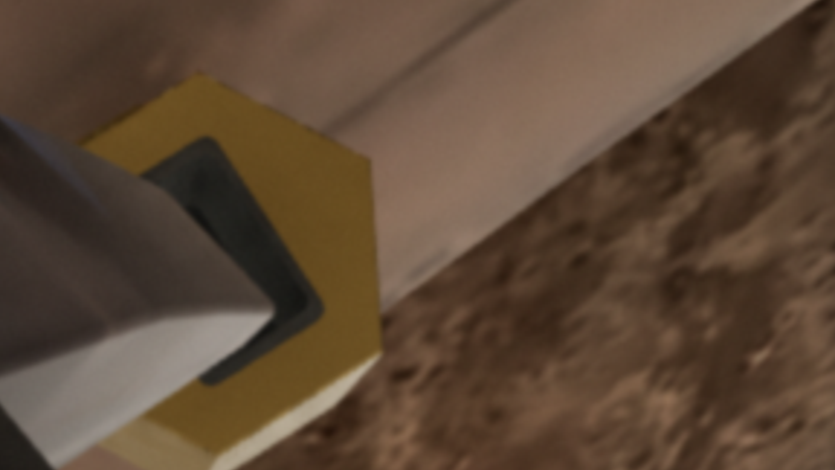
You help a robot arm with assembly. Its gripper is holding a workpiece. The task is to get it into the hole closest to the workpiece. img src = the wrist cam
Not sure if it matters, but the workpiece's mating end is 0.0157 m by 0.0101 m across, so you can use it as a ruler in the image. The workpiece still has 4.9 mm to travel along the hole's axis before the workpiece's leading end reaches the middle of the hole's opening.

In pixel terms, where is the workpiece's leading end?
[199, 268]

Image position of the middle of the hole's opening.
[208, 259]

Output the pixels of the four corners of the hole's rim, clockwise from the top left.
[105, 214], [210, 149], [312, 305], [206, 372]

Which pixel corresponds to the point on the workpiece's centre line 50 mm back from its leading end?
[75, 297]

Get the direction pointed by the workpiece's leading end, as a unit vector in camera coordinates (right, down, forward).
[0.22, 0.02, 0.98]

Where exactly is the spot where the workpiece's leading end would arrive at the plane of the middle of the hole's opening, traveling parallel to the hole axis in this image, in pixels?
[196, 277]

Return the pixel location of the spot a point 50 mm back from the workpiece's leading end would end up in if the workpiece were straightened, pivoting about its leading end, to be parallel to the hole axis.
[240, 147]

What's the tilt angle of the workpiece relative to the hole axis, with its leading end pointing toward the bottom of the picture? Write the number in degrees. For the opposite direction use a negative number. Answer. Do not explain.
-12

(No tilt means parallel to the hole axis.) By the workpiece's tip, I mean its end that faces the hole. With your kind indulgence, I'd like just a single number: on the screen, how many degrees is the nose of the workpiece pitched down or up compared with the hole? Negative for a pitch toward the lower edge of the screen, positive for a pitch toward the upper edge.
+12°

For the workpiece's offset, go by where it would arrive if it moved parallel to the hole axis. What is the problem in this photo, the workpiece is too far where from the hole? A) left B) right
A

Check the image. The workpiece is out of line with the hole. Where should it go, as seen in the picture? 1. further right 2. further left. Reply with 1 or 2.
1

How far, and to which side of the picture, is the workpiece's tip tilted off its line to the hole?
13° to the right

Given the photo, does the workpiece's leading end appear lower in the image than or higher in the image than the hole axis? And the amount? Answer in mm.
Lower, 1.6 mm

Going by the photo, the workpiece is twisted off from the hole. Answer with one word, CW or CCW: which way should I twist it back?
CW

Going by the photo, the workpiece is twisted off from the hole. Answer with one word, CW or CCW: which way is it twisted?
CCW
